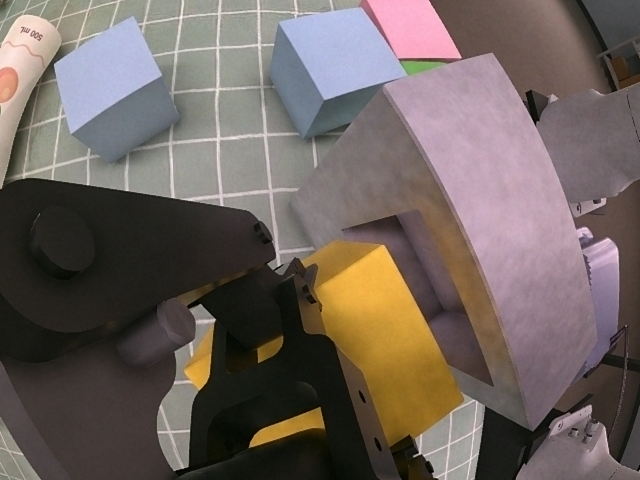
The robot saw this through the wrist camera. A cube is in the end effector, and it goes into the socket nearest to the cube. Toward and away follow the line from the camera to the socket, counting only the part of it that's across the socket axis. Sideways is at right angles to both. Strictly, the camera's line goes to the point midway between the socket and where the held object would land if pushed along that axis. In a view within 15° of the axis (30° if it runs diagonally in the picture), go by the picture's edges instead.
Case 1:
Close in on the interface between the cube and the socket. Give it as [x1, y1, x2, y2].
[220, 60, 600, 440]
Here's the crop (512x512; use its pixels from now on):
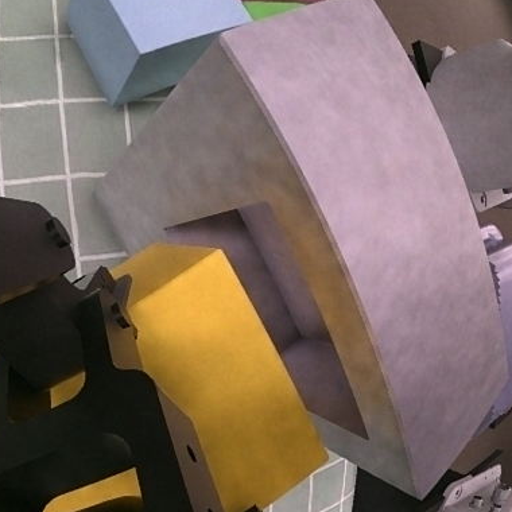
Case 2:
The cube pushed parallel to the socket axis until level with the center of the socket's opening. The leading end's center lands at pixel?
[250, 326]
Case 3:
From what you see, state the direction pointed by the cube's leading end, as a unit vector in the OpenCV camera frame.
[0.84, -0.53, 0.12]
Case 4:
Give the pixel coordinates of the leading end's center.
[234, 337]
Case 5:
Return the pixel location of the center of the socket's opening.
[255, 320]
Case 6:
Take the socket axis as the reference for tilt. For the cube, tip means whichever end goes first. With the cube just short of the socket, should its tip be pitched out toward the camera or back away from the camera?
Back away from the camera
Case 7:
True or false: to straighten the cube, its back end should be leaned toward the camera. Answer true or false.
true
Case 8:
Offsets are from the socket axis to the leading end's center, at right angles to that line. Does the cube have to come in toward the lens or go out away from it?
in
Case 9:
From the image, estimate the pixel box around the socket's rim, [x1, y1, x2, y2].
[163, 200, 372, 442]
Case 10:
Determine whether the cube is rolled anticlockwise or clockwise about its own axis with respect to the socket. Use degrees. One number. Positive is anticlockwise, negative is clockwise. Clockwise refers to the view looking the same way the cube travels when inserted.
-1
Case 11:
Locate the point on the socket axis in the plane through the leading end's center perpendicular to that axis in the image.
[238, 332]
